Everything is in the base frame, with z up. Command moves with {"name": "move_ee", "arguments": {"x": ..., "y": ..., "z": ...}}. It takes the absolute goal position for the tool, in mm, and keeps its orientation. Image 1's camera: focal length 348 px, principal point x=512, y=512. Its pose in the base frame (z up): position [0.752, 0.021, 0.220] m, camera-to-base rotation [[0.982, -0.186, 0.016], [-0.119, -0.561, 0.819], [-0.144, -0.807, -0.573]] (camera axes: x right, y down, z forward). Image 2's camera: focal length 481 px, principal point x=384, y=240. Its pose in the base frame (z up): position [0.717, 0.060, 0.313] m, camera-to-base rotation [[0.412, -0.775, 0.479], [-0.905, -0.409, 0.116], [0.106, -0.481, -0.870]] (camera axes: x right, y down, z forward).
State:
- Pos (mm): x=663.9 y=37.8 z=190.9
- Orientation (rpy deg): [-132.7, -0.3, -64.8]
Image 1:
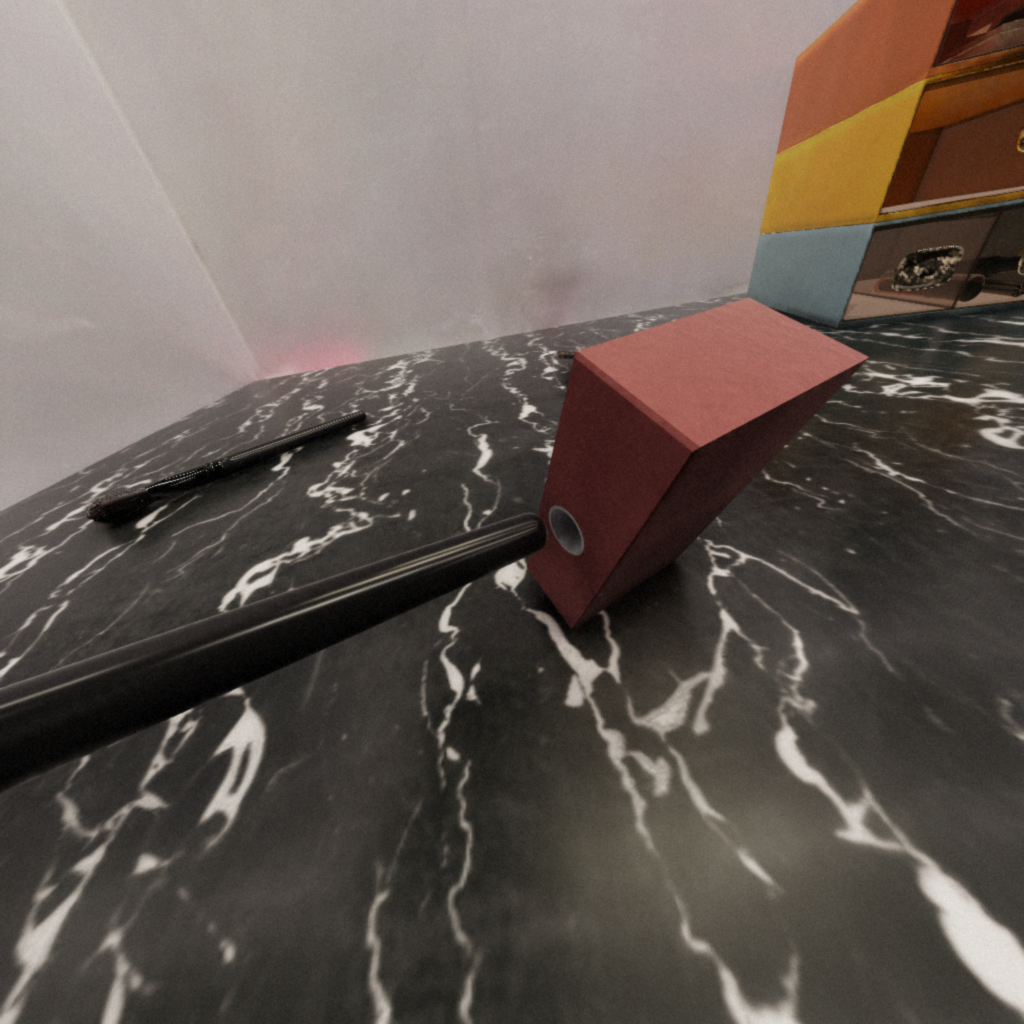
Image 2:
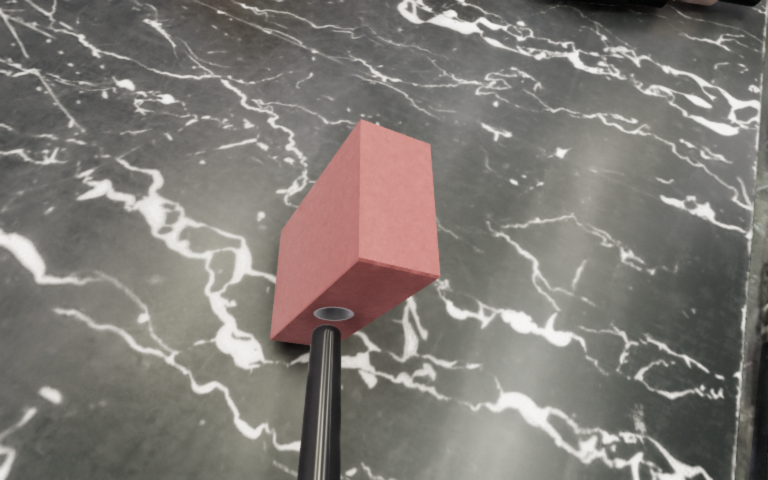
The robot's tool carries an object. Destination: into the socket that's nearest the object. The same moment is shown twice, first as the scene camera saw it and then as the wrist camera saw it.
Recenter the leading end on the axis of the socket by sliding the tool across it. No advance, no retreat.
{"name": "move_ee", "arguments": {"x": 664.7, "y": 36.0, "z": 188.6}}
